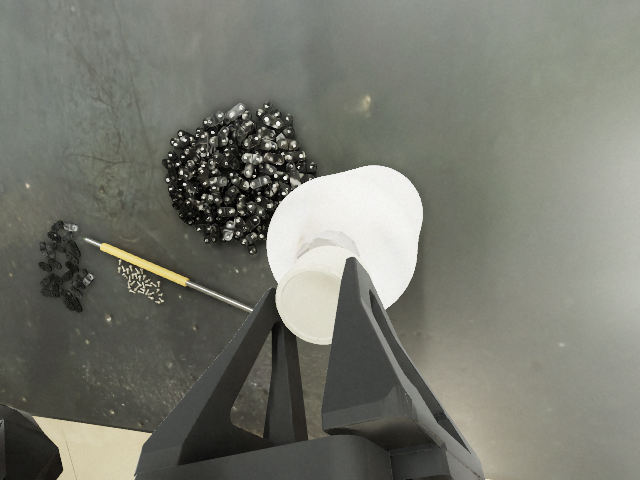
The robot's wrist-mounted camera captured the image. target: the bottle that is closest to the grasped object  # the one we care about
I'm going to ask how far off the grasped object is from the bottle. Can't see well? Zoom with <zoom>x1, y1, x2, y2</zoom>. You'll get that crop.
<zoom>250, 200, 410, 360</zoom>
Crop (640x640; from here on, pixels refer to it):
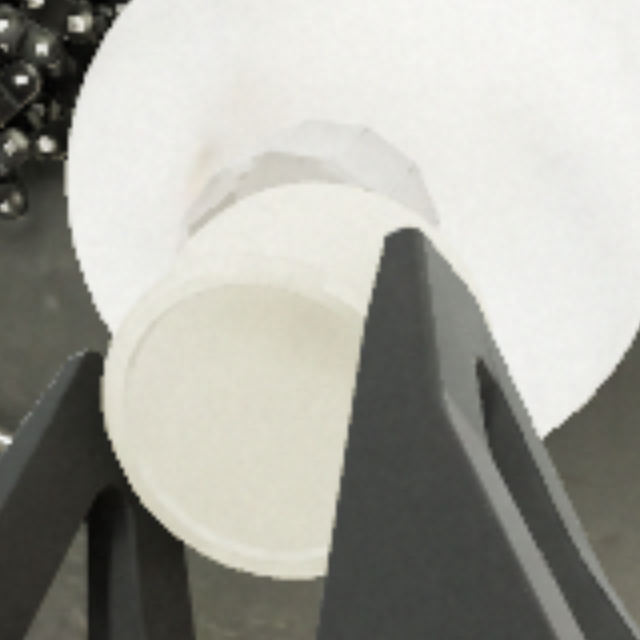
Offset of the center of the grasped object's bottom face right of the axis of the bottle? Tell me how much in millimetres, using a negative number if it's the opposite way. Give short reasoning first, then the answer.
Leading end at (327, 340), bottle at (290, 270)
Gap along the axis ≈ 16.2 mm
Pushed straight on, it lands at (358, 299)
Its miss has a component of 67.8 px right
Scale that way ≈ 7.48 px/mm
Offset = 67.8 / 7.48 = 9.1 mm
Answer: 9.1
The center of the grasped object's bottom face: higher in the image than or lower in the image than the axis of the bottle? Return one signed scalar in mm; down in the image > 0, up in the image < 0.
3.1
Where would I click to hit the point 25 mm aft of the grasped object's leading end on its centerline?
(263, 424)
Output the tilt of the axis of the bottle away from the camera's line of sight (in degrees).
23°
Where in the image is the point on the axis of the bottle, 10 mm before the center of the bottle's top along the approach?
(269, 293)
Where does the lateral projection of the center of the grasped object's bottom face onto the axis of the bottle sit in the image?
(254, 309)
